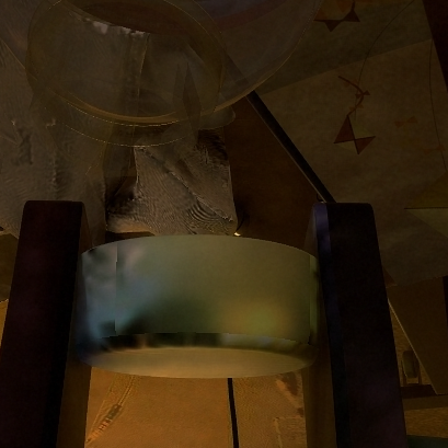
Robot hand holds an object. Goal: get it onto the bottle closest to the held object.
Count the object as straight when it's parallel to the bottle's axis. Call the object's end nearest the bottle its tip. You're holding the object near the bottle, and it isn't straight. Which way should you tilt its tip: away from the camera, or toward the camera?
away
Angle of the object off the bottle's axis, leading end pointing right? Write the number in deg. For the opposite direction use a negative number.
-7
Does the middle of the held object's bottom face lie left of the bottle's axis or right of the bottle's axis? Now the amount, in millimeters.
14 mm right
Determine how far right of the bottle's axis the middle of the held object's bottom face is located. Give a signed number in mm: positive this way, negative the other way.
+14
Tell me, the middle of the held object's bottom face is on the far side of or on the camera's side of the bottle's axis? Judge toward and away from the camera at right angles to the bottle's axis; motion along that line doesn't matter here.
camera's side
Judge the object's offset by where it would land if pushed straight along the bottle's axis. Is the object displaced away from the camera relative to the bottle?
No
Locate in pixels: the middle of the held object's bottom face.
(198, 269)
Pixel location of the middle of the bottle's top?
(113, 127)
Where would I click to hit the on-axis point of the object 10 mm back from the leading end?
(196, 355)
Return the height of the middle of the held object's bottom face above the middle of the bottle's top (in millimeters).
25
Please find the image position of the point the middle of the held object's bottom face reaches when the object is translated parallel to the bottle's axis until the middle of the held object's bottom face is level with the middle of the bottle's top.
(215, 113)
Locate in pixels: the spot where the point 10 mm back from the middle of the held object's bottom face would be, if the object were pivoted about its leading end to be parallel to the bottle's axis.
(189, 347)
